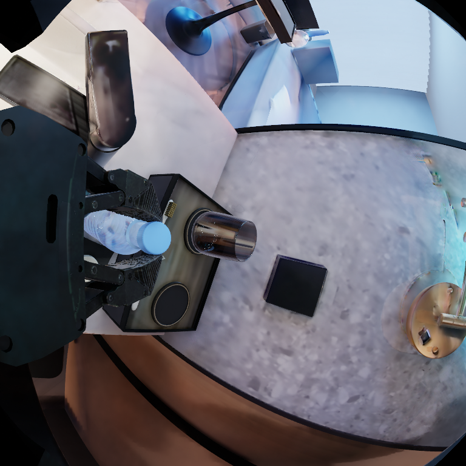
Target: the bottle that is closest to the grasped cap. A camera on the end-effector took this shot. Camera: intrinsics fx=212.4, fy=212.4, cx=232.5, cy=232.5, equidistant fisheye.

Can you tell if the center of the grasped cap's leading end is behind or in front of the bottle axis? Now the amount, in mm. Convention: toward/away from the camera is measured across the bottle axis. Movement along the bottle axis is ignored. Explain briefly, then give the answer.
Leading end at (151, 238), bottle at (144, 235)
Gap along the axis ≈ 12.9 mm
Pushed straight on, it lands at (144, 235)
Its miss has a component of 0.3 px toward the viewer
Scale that way ≈ 0.82 px/mm
Offset = 0.3 / 0.82 = 0.4 mm
So: in front, 0.4 mm
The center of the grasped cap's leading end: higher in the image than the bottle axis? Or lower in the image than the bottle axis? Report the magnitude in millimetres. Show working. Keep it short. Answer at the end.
Leading end at (151, 238), bottle at (144, 235)
Gap along the axis ≈ 12.9 mm
Pushed straight on, it lands at (144, 235)
Its miss has a component of 0.1 px toward the top of the picture
Scale that way ≈ 1.0 px/mm
Offset = 0.1 / 1.0 = 0.1 mm
So: higher, 0.1 mm
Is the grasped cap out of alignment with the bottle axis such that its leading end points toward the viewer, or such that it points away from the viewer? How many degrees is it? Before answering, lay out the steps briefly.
Leading end at (151, 238)
10 mm back along its center line: (155, 238)
If it were straight, that would be at (156, 240)
The difference has a component of 1.6 px toward the viewer
At about 0.86 px/mm, that's 1.6 / 0.86 = 1.9 mm
Its back end leans asin(1.9 / 10) = 11° that way, so its leading end points away from the viewer
So: away, 11 deg
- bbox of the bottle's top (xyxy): [133, 223, 154, 248]
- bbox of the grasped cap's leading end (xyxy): [136, 222, 164, 254]
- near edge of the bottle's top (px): (134, 232)
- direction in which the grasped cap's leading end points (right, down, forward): [-0.74, 0.02, 0.67]
